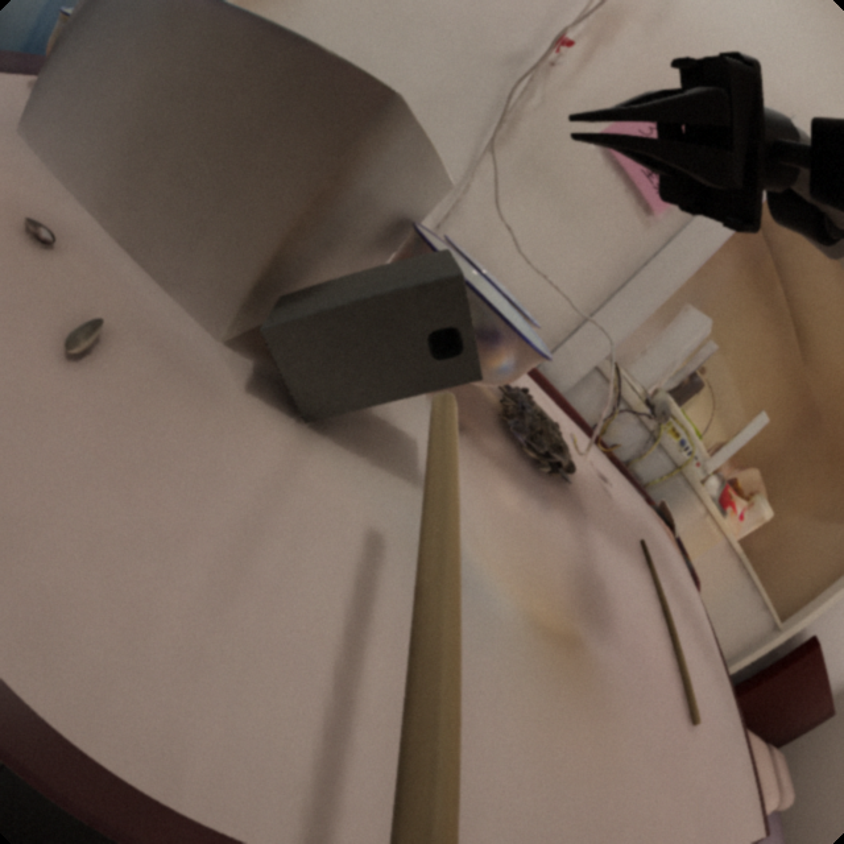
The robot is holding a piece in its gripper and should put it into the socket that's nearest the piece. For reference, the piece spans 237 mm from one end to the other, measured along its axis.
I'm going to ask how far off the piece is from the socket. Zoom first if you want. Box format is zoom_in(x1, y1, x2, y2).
zoom_in(340, 320, 520, 500)
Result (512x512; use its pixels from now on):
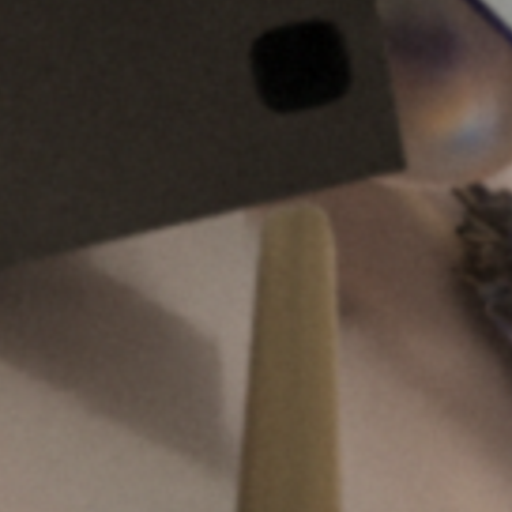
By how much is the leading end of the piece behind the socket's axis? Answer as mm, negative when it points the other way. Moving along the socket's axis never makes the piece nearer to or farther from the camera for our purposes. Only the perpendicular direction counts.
0.4
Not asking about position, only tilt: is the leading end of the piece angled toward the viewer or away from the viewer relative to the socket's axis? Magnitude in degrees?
10° away
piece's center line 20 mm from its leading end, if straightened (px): (327, 366)
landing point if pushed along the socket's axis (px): (263, 79)
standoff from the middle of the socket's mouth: 32.1 mm
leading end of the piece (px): (298, 231)
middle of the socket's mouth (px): (301, 67)
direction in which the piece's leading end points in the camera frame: [0.06, -0.50, 0.86]
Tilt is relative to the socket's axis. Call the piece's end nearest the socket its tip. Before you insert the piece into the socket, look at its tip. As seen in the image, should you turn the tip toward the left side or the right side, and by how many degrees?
The left side, 6 degrees
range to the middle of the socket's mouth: 14.1 cm
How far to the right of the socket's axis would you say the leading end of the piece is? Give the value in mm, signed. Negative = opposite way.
-4.8
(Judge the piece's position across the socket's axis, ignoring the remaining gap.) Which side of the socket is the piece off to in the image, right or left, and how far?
Left, 4.8 mm
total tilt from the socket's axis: 12°
